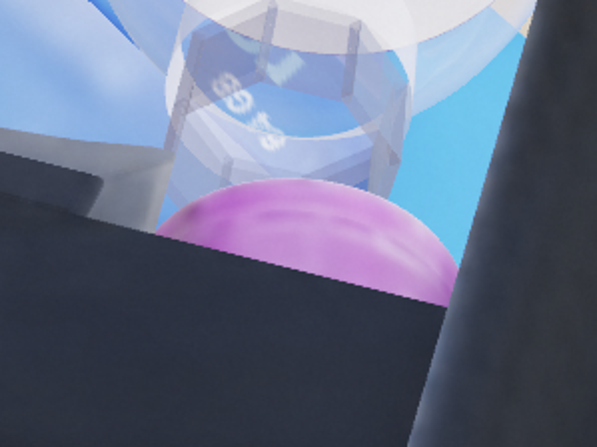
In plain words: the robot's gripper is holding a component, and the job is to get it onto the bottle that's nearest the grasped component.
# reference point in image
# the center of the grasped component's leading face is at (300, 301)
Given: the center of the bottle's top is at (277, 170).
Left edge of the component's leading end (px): (133, 279)
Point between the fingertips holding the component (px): (310, 257)
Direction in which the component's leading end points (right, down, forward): [0.00, -0.60, 0.80]
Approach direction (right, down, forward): [-0.01, -0.56, 0.83]
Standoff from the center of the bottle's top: 20.7 mm
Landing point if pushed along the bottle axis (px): (320, 159)

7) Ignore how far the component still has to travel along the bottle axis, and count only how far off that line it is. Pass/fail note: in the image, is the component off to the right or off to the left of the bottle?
Off to the right

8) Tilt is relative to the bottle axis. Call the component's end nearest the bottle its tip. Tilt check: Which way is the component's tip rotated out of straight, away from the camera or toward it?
The tip is rotated 3° toward the camera.

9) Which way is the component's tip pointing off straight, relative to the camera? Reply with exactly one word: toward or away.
toward

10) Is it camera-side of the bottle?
Yes.

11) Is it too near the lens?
Yes
